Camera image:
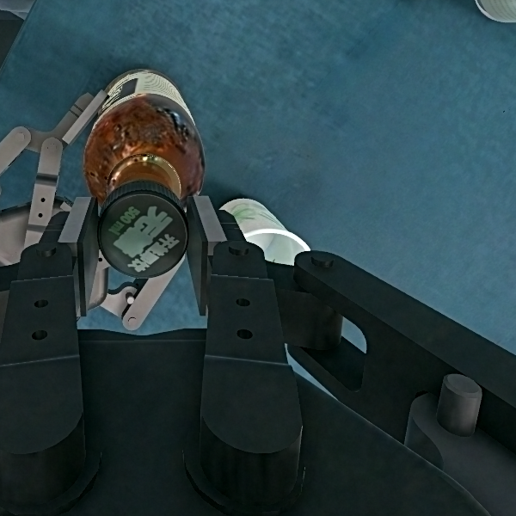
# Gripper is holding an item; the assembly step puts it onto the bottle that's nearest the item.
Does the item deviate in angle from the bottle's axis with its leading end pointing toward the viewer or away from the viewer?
Away
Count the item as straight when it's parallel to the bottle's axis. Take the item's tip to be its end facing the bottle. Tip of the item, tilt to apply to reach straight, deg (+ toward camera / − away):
7°
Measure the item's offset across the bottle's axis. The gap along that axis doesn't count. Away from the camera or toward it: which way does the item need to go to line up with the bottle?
away
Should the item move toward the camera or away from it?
away
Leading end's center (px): (142, 220)
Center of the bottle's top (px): (143, 202)
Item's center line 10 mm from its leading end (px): (142, 229)
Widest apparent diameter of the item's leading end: 86 px
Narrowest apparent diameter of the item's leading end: 82 px
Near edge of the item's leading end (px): (145, 178)
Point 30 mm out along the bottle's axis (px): (141, 233)
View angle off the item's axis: 17°
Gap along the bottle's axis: 24.8 mm
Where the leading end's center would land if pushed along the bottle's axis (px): (144, 196)
